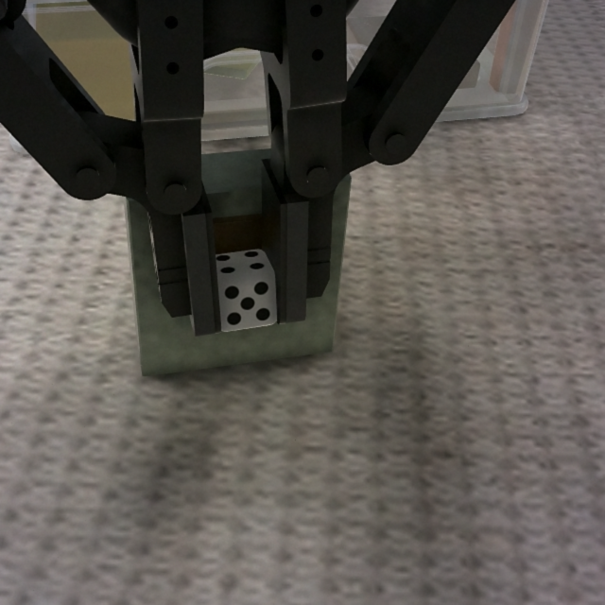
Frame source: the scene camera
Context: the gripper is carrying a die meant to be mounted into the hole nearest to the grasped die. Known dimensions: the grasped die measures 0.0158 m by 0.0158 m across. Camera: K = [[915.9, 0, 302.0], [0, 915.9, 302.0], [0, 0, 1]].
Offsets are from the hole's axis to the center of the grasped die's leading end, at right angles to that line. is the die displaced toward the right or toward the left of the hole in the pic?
toward the left
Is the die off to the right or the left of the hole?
It's off to the left.
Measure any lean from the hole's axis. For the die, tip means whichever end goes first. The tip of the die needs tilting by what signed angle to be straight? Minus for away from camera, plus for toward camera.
+14°
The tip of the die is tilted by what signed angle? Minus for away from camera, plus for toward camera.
-14°
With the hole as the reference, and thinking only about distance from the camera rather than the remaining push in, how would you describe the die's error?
Further from the camera than the target
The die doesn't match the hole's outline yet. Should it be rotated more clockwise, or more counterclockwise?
It should be rotated more clockwise.
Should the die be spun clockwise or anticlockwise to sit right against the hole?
clockwise
